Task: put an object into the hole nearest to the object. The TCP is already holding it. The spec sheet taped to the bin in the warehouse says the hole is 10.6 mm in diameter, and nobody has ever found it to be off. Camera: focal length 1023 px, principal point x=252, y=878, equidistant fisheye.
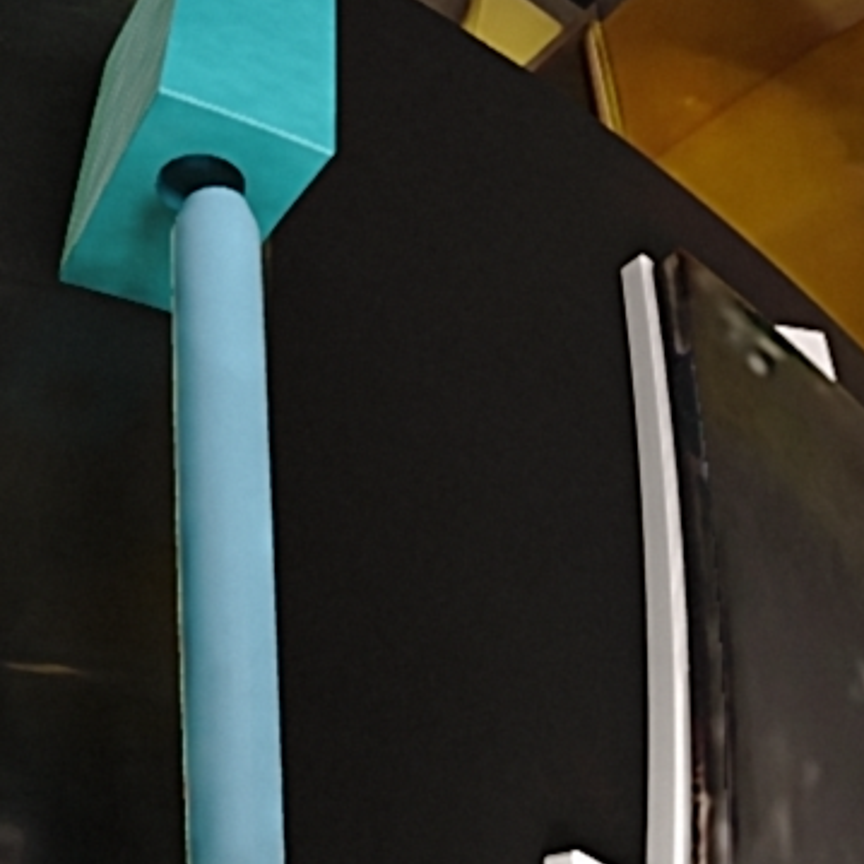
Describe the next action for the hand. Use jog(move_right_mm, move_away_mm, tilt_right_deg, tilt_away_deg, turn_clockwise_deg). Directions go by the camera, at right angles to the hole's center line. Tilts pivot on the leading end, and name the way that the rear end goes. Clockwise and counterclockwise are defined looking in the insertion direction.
jog(-1.8, 5.8, -6, -5, 0)
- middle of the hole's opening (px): x=200, y=185
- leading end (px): x=214, y=207
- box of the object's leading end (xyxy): [177, 185, 250, 229]
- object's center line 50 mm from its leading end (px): x=227, y=642
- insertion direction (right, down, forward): [0.05, -0.99, 0.15]
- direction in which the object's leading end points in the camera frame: [-0.04, -1.00, 0.05]
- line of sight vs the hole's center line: 43°
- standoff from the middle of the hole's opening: 9.8 mm
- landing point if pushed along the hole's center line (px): x=220, y=151
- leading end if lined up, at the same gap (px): x=193, y=241
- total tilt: 8°
